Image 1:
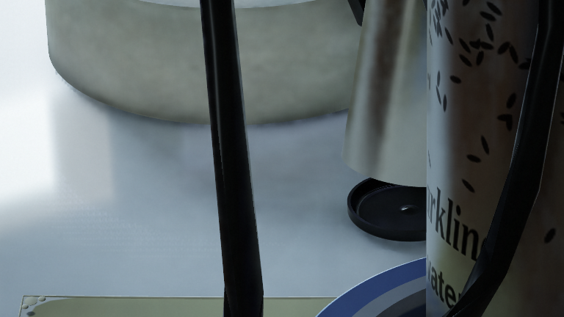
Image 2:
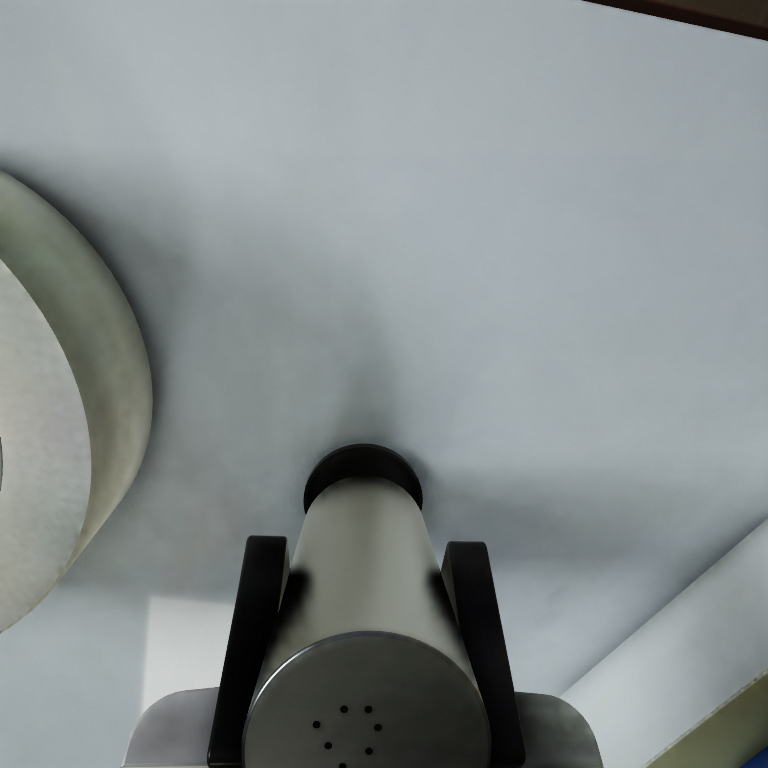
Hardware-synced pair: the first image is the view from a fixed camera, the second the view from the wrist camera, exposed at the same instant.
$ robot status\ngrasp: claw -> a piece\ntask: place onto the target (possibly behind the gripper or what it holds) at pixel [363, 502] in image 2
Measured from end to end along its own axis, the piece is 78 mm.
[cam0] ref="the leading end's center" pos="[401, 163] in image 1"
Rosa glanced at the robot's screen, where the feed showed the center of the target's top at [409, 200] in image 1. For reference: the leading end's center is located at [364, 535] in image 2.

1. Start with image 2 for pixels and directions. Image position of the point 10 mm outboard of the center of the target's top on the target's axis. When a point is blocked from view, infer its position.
[363, 521]
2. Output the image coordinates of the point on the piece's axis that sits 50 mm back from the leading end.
[365, 637]
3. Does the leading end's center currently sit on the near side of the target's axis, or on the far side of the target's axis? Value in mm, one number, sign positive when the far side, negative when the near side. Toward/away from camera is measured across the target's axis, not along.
2.9
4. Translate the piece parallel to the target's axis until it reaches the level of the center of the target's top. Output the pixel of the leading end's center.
[363, 511]
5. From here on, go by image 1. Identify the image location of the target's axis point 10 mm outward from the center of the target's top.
[409, 167]
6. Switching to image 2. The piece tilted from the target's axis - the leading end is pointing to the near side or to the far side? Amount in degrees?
Far side, 12°
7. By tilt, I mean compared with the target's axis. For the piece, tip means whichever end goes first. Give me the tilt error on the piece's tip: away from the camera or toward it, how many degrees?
Away from the camera, 12°
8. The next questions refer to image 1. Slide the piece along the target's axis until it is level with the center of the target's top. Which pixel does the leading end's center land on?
[401, 204]
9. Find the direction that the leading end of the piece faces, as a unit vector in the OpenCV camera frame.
[-0.14, 0.93, 0.34]
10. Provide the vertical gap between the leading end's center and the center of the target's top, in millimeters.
12.1 mm
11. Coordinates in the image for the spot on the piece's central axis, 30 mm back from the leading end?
[420, 54]
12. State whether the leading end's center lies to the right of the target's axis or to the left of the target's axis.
Left
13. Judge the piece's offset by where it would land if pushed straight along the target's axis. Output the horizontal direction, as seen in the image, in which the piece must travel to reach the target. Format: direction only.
right
